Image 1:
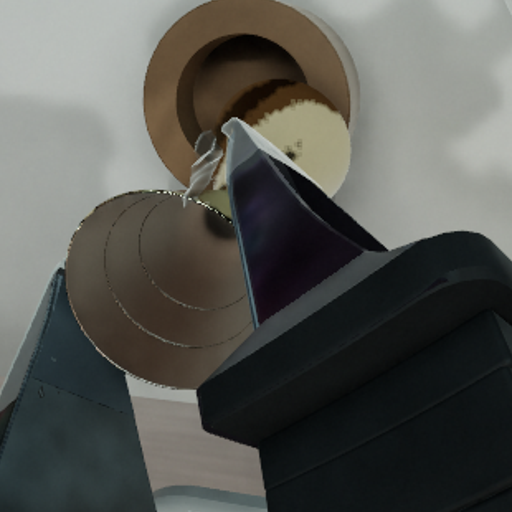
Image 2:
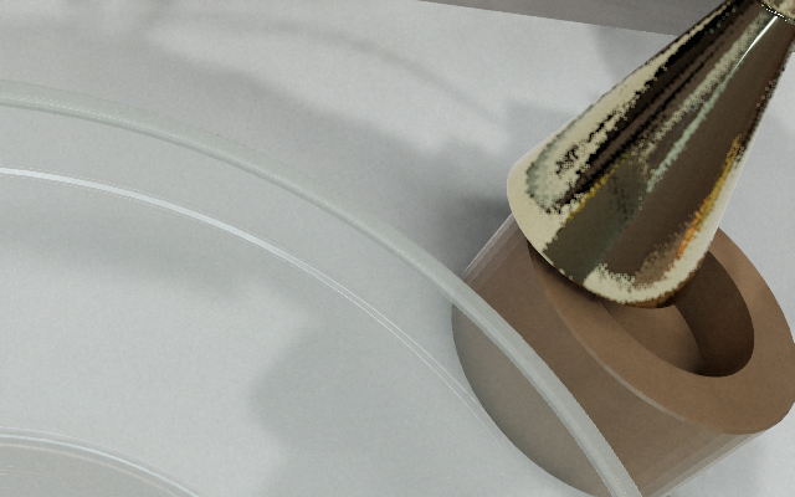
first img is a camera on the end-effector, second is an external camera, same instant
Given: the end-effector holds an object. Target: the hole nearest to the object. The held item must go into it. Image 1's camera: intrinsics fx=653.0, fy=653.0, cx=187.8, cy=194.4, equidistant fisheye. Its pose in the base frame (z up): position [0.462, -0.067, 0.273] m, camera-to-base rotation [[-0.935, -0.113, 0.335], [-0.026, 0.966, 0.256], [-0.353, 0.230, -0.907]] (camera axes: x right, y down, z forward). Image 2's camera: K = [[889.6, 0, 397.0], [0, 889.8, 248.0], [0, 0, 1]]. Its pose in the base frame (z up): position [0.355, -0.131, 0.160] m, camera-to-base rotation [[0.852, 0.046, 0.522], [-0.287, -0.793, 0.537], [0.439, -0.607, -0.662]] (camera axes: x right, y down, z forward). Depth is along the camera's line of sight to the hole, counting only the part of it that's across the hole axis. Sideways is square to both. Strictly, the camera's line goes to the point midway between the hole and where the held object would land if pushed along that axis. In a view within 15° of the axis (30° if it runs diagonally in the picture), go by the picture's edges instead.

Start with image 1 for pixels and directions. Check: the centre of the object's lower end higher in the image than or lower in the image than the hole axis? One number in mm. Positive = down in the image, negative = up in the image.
+21.5

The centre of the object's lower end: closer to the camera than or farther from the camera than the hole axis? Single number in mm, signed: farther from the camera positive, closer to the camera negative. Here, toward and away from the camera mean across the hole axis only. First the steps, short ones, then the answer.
Image 1: leading end at [280, 148], hole at [241, 104]
Image 2: leading end at [601, 225], hole at [667, 284]
Let g be the gap along the axis, d the offset away from image 1's camera, and s the offset downward in image 1
s ≈ 21.5 mm
In image 1 it looks -7.8 mm out along the axis: 0.29 g + 0.95 d - 0.14 s = -7.8
In image 2 it looks -1.4 mm out along the axis: 0.85 g + 0.53 d - 0.03 s = -1.4
Solving: g = 2.8 mm, d = -5.9 mm
Answer: -5.9

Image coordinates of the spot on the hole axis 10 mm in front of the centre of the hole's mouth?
[234, 106]

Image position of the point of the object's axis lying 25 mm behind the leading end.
[266, 166]

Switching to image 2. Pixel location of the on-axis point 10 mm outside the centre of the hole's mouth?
[693, 260]

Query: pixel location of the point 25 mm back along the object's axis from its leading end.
[659, 151]

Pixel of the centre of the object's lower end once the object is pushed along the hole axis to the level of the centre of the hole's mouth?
[594, 232]

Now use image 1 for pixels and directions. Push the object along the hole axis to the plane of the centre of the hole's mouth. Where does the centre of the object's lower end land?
[282, 147]

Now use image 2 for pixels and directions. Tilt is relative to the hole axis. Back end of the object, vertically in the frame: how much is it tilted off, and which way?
4°, up

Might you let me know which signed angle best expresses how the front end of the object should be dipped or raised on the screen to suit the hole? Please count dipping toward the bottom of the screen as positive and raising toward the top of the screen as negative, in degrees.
-4°

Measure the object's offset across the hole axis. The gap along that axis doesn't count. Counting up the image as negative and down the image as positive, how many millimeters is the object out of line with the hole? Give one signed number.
-21.4 mm

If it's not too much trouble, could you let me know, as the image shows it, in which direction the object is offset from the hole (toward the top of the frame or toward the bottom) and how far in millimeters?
Toward the top of the frame, 21.4 mm
